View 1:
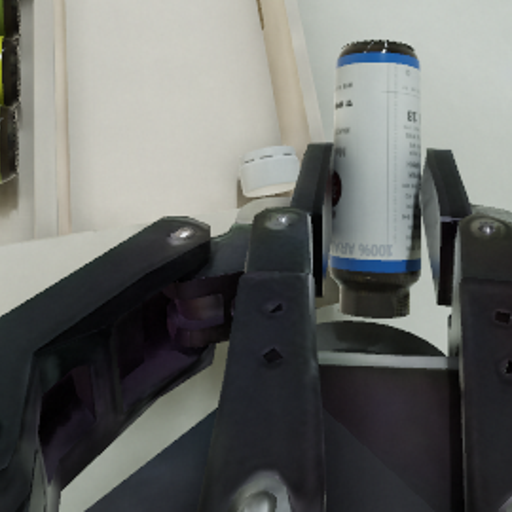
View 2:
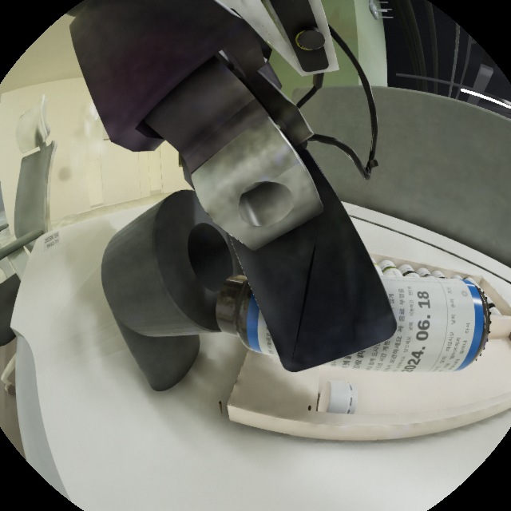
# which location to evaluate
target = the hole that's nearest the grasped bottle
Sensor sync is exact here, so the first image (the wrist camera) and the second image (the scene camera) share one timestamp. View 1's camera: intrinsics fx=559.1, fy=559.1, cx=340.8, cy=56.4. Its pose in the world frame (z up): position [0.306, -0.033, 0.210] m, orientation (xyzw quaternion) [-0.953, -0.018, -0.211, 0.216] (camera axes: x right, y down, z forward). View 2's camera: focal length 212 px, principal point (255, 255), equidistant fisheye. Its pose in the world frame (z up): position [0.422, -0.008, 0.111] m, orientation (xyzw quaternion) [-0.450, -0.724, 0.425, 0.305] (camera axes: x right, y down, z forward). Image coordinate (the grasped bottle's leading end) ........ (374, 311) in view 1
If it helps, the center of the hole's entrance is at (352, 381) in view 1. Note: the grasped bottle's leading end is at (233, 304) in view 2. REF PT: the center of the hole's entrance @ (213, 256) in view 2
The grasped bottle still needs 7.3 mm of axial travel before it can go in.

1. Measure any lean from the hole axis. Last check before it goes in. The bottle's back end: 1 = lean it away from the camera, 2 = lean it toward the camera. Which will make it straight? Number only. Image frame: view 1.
2
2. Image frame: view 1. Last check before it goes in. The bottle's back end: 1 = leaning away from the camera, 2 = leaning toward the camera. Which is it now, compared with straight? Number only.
1
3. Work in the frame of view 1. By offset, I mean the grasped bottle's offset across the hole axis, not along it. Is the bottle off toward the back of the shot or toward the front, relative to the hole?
Toward the back
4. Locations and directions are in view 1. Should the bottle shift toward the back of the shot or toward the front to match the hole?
Toward the front
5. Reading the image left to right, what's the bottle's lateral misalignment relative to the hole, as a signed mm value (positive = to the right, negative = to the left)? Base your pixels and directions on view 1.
+5.0 mm
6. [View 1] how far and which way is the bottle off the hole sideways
5.0 mm right
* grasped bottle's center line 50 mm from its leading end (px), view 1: (377, 118)
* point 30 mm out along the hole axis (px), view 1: (354, 253)
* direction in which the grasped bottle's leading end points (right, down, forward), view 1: [-0.03, 0.97, -0.25]
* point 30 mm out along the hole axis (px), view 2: (294, 229)
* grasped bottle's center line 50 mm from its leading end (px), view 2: (409, 324)
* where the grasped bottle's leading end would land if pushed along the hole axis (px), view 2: (214, 308)
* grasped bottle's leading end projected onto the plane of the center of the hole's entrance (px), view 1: (373, 338)
